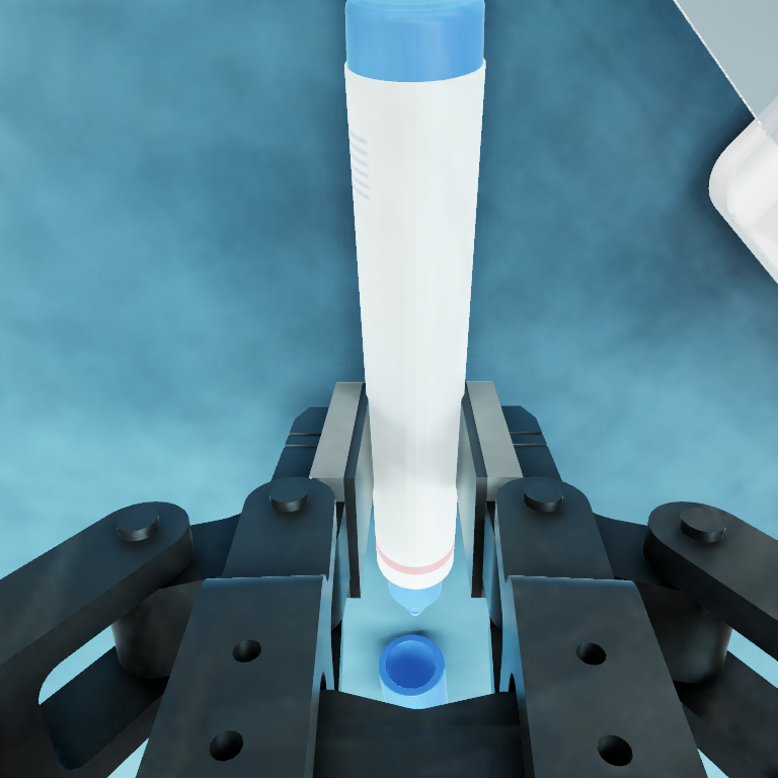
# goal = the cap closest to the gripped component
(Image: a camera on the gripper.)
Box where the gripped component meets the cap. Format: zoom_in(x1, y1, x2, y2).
zoom_in(290, 500, 540, 750)
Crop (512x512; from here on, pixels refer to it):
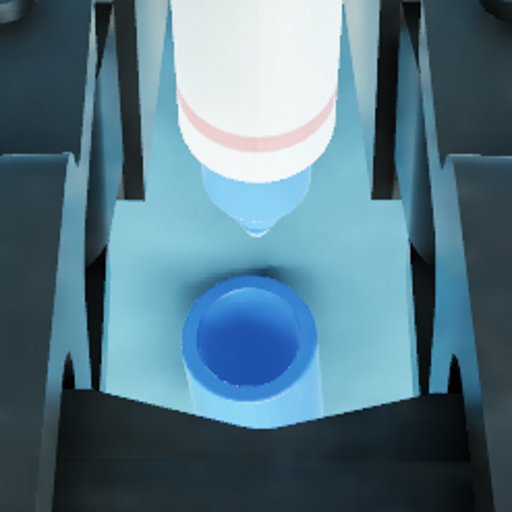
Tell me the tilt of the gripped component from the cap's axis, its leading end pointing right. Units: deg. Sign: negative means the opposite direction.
-4
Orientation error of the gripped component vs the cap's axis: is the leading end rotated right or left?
left
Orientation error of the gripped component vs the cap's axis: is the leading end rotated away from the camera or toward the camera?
away
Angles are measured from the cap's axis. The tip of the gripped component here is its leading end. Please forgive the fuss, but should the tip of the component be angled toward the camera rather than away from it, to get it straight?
Yes
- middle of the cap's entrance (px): [248, 336]
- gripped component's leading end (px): [256, 231]
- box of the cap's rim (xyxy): [198, 289, 299, 385]
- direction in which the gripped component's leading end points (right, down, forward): [0.03, 0.75, 0.66]
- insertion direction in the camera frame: [0.10, 0.80, 0.60]
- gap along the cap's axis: 2.4 cm
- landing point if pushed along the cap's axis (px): [269, 334]
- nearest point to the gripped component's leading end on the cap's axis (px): [234, 233]
